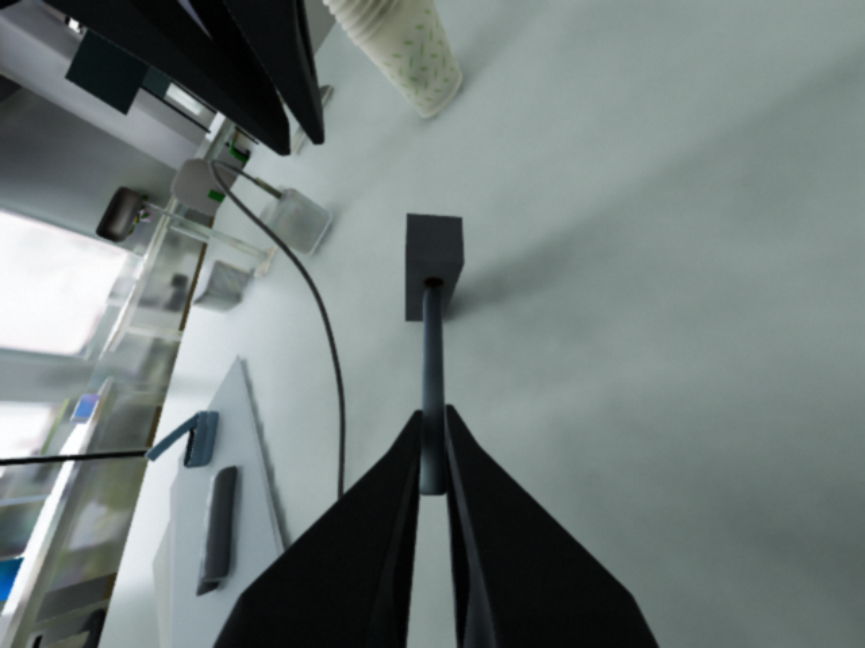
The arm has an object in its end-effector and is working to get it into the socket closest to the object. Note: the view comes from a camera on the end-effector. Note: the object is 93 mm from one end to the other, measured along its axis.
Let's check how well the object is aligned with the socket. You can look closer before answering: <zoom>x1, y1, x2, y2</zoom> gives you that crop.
<zoom>360, 240, 500, 380</zoom>
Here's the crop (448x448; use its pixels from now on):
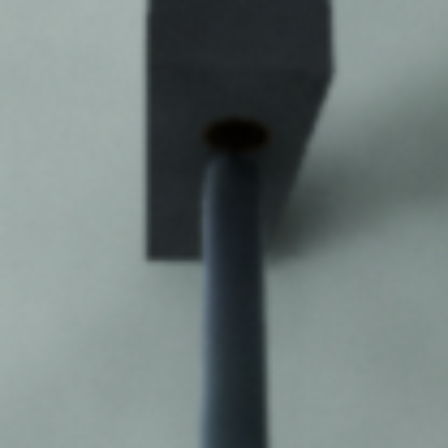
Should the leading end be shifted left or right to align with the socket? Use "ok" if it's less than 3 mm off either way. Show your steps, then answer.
Leading end at [233, 169], socket at [236, 135]
Gap along the axis ≈ 1.7 mm
Pushed straight in, it lands at [233, 160]
Its miss has a component of 2.6 px left
Scale that way ≈ 5.96 px/mm
Offset = 2.6 / 5.96 = 0.4 mm
So: ok
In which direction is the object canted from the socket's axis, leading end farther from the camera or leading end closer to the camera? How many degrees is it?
farther, 13°
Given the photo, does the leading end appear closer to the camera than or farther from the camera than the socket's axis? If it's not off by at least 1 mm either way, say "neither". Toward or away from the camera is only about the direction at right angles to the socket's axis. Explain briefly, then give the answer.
Leading end at [233, 169], socket at [236, 135]
Gap along the axis ≈ 1.7 mm
Pushed straight in, it lands at [233, 160]
Its miss has a component of 24.6 px farther from the camera
Scale that way ≈ 2.91 px/mm
Offset = 24.6 / 2.91 = 8.5 mm
So: farther
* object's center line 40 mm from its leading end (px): [233, 381]
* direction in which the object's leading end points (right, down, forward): [0.00, -0.83, 0.56]
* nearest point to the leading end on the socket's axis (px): [236, 145]
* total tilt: 13°
